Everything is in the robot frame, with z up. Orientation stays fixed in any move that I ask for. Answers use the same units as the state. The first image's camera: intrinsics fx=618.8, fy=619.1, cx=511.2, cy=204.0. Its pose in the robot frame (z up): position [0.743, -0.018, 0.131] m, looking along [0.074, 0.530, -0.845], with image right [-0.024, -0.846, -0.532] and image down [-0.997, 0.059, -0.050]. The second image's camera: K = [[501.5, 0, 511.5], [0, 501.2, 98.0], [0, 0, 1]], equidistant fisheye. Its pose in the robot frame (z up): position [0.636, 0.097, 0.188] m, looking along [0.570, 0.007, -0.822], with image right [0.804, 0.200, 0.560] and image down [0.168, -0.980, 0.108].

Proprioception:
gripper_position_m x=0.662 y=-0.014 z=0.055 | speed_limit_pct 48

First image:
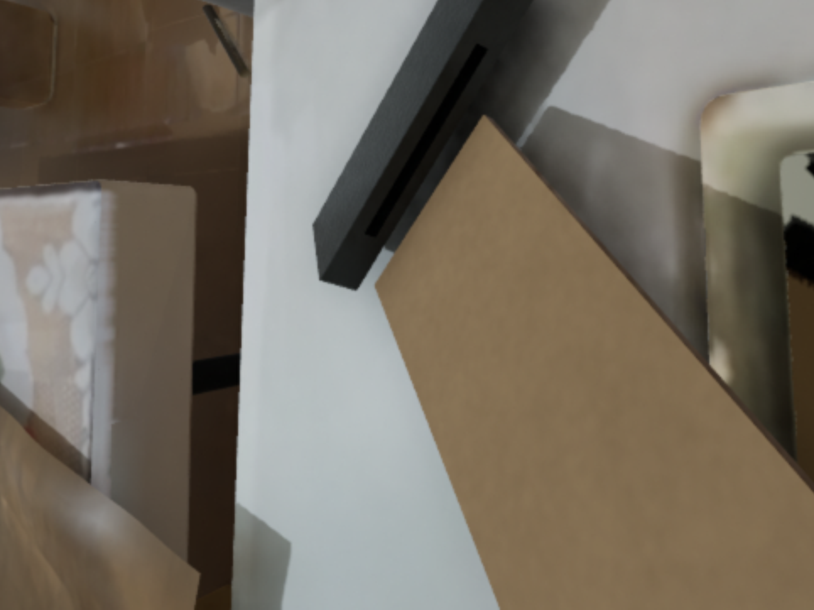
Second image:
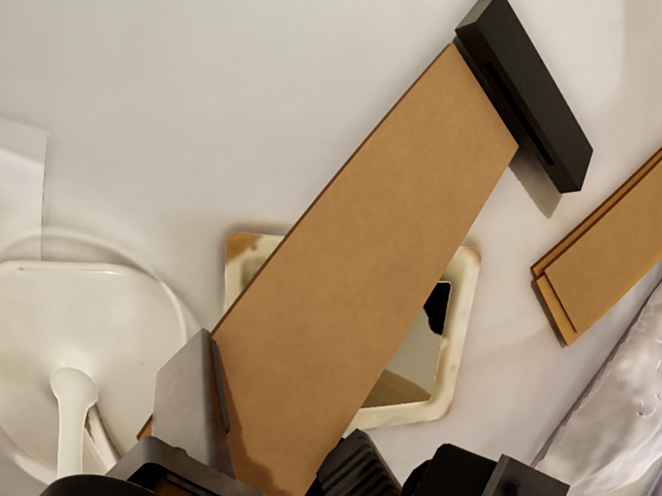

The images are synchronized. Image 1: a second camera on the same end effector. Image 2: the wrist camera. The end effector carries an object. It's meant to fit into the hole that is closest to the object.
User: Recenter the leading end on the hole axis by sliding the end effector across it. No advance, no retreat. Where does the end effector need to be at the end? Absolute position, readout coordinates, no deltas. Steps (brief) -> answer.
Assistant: Now at x=0.662 y=-0.014 z=0.055
Move by x=0.015 y=-0.006 z=0.010
x: 0.662 + 0.015 = 0.677
y: -0.014 - 0.006 = -0.020
z: 0.055 + 0.010 = 0.065
=> x=0.677 y=-0.020 z=0.065
